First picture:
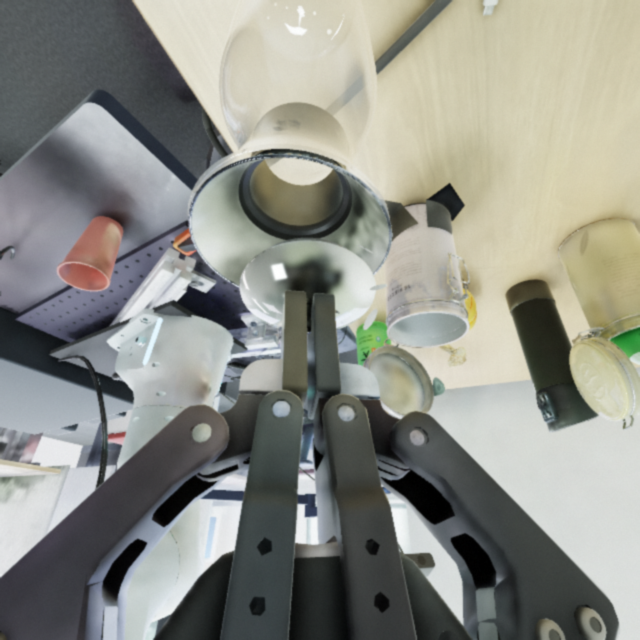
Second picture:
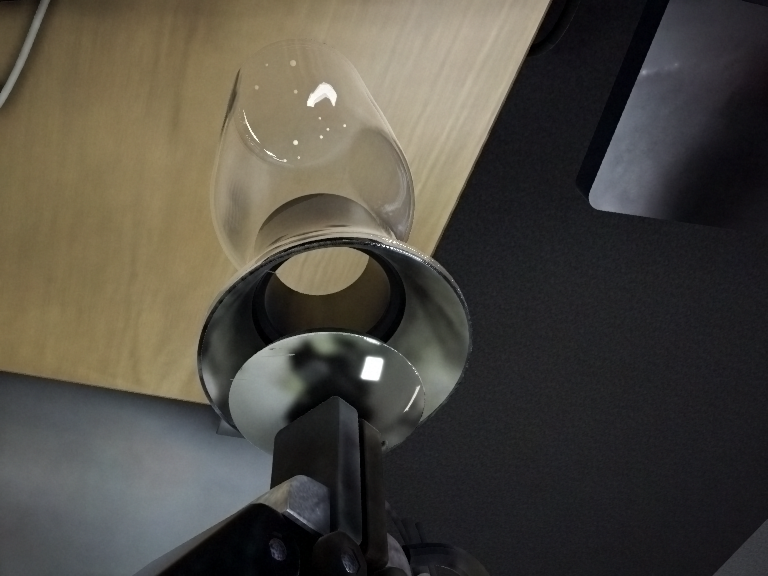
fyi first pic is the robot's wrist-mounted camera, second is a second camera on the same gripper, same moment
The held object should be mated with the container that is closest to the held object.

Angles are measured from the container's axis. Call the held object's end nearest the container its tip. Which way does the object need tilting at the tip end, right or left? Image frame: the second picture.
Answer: Left
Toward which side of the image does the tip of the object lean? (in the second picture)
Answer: Right
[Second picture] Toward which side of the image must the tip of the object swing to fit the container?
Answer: Left
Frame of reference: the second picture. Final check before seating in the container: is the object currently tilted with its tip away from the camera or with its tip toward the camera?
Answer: It is tilted with its tip 4° toward the camera.
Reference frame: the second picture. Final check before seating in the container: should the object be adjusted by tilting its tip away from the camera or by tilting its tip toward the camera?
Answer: It should be adjusted by tilting its tip 4° away from the camera.
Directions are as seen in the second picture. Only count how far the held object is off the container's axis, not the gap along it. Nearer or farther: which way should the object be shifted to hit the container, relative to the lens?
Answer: Farther
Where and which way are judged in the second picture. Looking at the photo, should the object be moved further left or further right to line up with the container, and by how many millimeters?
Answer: Further right, 4.4 mm
